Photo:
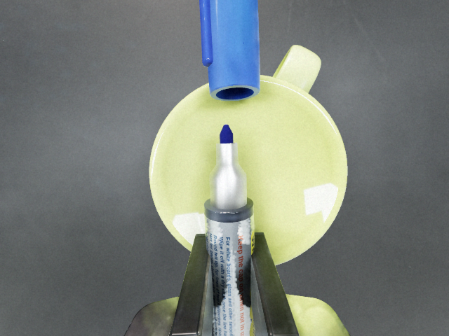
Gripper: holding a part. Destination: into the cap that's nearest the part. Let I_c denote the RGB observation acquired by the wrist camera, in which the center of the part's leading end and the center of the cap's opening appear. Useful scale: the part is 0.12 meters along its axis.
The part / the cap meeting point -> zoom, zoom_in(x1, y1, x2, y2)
zoom_in(160, 60, 330, 230)
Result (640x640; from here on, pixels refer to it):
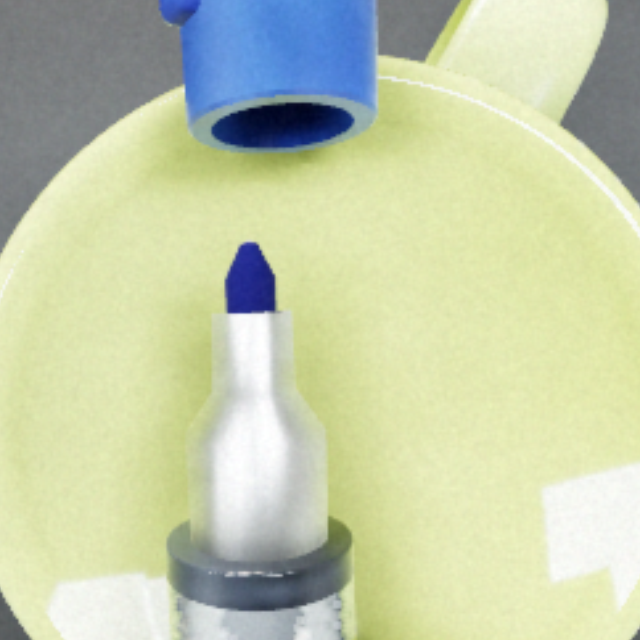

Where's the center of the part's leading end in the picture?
(248, 240)

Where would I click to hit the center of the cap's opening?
(282, 127)

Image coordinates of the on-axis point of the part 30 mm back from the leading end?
(260, 560)

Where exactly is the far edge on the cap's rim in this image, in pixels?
(281, 148)

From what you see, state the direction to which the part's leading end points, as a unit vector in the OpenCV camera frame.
[-0.04, -0.98, -0.17]

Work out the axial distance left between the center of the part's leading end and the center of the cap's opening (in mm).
10.7 mm

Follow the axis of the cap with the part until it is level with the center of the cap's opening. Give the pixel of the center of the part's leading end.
(242, 115)

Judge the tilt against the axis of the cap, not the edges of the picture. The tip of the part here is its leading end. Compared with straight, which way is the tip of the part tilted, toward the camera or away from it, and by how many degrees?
Toward the camera, 5°

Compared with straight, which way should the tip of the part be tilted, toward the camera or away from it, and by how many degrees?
Away from the camera, 5°

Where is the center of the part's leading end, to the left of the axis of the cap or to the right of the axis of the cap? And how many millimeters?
left, 3.5 mm

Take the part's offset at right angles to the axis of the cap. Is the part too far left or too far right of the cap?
left

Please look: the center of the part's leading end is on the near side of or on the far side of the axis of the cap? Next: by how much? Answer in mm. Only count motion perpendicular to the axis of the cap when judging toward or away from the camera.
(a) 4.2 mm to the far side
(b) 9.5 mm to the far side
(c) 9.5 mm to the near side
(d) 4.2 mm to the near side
d

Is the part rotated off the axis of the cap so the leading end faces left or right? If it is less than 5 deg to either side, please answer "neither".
neither
